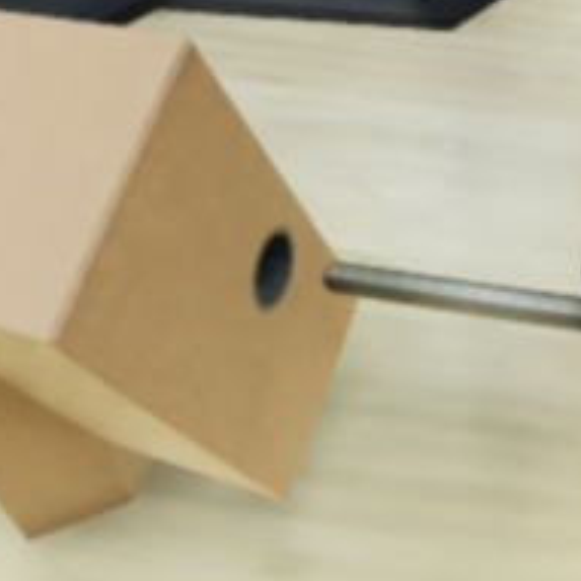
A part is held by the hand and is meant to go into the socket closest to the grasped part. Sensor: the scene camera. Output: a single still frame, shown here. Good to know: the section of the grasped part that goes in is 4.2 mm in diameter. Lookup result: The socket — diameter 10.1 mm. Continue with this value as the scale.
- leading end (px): [328, 275]
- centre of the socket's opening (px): [274, 269]
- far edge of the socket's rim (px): [289, 272]
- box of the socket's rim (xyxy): [256, 232, 291, 305]
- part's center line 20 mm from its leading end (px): [469, 298]
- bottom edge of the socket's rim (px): [265, 305]
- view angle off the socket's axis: 65°
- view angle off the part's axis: 64°
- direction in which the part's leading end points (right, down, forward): [-0.91, -0.08, 0.41]
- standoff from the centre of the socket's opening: 8.1 mm
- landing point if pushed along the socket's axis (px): [274, 263]
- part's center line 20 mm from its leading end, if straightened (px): [470, 307]
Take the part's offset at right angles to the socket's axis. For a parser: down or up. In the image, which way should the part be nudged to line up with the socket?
down
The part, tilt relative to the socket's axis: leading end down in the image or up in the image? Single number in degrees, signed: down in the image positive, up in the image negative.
3
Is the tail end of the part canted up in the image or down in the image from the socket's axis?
up
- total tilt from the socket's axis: 5°
